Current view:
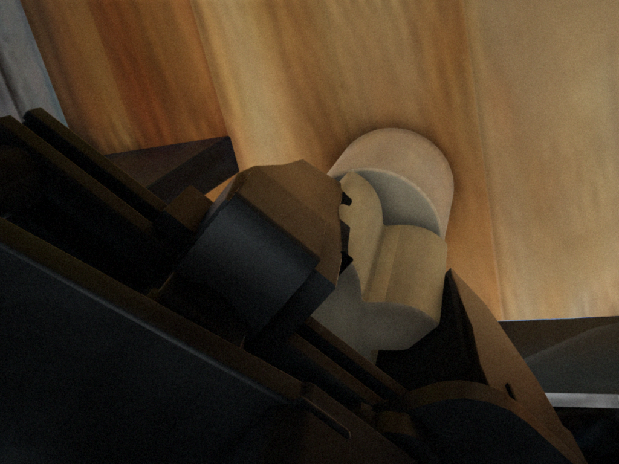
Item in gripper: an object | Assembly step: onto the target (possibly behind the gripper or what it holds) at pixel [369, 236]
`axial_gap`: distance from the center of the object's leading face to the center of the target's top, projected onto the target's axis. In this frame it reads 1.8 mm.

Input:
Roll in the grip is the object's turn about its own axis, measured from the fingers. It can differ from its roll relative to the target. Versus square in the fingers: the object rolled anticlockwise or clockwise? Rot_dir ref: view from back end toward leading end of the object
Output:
anticlockwise
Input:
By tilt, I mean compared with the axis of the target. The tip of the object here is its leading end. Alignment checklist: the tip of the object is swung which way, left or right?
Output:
left
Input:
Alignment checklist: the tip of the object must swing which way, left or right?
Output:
right
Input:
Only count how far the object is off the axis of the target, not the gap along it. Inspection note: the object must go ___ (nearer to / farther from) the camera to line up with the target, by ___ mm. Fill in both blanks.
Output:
Nearer to, 1.9 mm
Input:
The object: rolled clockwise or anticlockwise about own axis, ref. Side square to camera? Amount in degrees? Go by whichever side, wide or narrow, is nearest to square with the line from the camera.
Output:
23° clockwise
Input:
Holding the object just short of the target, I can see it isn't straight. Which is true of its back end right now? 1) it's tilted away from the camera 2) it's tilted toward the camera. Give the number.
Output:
1
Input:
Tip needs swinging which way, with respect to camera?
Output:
Away from the camera.
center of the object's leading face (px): (362, 247)
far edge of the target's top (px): (344, 291)
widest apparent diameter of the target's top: 145 px
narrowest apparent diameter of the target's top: 128 px
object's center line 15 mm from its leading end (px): (348, 290)
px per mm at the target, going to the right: 5.0
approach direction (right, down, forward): [0.28, -0.42, 0.87]
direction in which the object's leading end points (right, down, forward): [0.23, -0.49, 0.84]
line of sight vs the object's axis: 32°
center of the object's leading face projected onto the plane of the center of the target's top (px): (364, 243)
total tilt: 5°
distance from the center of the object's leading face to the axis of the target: 1.9 mm
